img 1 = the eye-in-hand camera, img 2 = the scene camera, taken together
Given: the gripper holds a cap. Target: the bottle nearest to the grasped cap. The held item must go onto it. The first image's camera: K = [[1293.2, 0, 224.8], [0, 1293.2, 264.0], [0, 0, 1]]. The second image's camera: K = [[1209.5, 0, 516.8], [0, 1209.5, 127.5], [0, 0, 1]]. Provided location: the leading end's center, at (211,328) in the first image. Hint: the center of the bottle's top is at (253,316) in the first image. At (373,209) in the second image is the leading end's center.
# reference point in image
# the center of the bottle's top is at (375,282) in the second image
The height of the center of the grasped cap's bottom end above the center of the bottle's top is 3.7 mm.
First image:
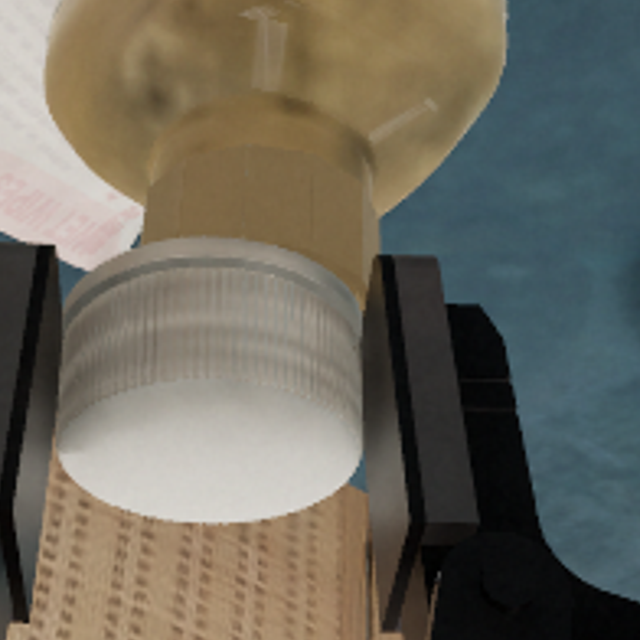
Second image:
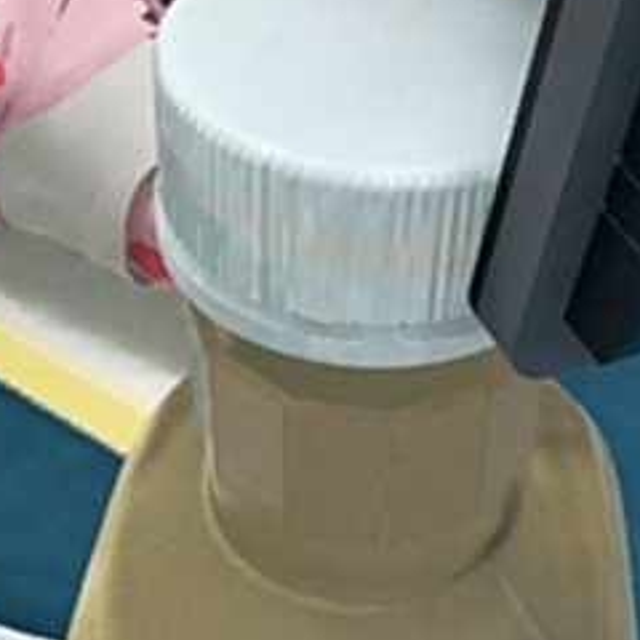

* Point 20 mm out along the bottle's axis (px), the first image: (245,454)
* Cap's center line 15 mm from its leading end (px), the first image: (209,432)
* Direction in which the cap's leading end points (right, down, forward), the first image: [0.01, -0.80, 0.60]
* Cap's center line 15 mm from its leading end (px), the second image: (384,73)
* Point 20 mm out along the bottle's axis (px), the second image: (383,92)
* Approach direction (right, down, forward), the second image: [-0.10, 0.82, 0.57]
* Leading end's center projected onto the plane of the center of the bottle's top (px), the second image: (372,240)
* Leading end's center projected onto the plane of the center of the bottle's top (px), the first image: (213,304)

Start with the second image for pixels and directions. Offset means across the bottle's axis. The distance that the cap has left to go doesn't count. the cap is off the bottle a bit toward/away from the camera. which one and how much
away, 5.7 mm

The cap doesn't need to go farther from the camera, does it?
No, it doesn't.

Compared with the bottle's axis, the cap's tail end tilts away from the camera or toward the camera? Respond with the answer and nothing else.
Toward
